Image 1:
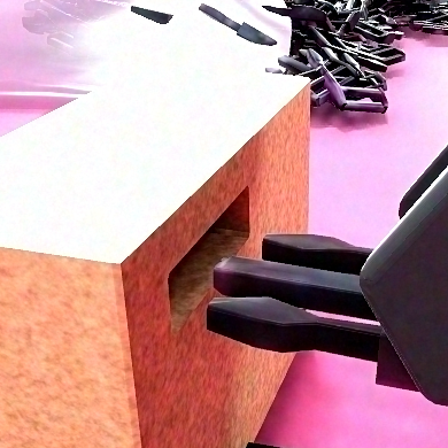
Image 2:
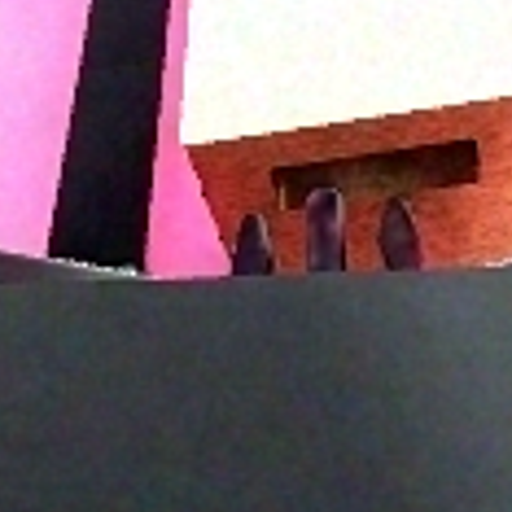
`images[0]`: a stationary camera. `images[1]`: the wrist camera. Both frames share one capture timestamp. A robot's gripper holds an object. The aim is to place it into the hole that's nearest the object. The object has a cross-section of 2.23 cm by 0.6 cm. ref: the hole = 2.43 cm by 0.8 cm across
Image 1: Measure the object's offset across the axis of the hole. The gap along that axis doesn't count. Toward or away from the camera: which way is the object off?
Toward the camera
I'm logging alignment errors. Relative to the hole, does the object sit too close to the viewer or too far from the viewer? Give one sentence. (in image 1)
It sits too close to the viewer.
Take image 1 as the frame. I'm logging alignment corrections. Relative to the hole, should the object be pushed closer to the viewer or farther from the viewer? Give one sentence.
It should be pushed farther from the viewer.
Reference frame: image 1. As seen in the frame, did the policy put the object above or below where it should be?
Below
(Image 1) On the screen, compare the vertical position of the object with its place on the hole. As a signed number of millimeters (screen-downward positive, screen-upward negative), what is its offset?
+2.3 mm
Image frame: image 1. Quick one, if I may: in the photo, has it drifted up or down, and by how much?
Down, 2.3 mm
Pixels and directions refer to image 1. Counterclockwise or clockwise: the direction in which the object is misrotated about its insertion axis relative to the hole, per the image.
clockwise
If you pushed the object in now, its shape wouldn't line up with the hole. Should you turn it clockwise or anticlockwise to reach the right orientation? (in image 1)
Turn it anticlockwise.
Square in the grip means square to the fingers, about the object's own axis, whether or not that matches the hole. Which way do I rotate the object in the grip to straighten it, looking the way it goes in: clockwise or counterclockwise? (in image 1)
clockwise
